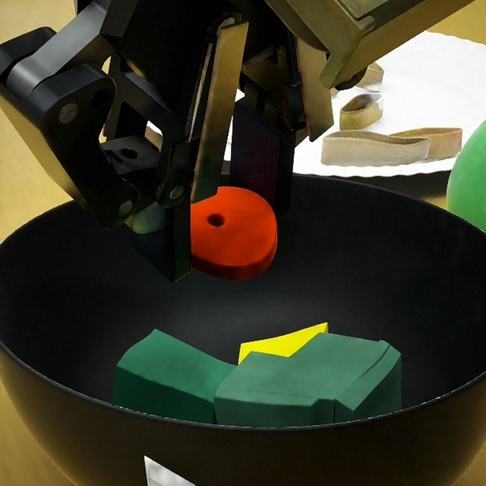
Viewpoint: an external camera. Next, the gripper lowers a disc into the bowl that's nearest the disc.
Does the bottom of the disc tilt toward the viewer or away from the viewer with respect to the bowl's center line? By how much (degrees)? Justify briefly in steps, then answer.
If it were straight, the disc would be seen about 64° from end-on
It's seen about 44° from end-on
Its rear end leans 64 - 44 = 20° toward the viewer, so its bottom points away from the viewer
Final answer: 20° away
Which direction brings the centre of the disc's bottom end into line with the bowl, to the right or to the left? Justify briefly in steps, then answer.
Bottom at (223, 241), bowl at (252, 279)
Gap along the axis ≈ 7.6 mm
Pushed straight in, it lands at (223, 263)
Its miss has a component of 29.8 px to the left
Scale that way ≈ 3.19 px/mm
Offset = 29.8 / 3.19 = 9.3 mm
Final answer: Right
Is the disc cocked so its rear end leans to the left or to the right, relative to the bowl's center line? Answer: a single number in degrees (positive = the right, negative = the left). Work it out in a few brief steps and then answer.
Bottom at (223, 241)
10 mm back along its center line: (222, 219)
If it were straight, that would be at (223, 212)
The difference has a component of 0.7 px to the left
At about 3.22 px/mm, that's 0.7 / 3.22 = 0.2 mm
Its rear end leans asin(0.2 / 10) = 1° that way, so its bottom points to the right
Final answer: -1
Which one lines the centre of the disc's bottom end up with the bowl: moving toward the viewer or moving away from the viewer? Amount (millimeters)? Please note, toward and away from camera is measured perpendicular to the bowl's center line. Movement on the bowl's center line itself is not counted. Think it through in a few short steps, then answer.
Bottom at (223, 241), bowl at (252, 279)
Gap along the axis ≈ 7.6 mm
Pushed straight in, it lands at (223, 263)
Its miss has a component of 15.9 px away from the viewer
Scale that way ≈ 1.45 px/mm
Offset = 15.9 / 1.45 = 11.0 mm
Final answer: 11.0 mm toward
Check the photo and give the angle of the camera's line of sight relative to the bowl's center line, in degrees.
63
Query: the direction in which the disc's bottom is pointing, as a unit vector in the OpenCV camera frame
[0.01, 0.69, 0.72]
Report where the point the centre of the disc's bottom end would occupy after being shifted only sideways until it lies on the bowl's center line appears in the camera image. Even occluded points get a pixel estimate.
(253, 257)
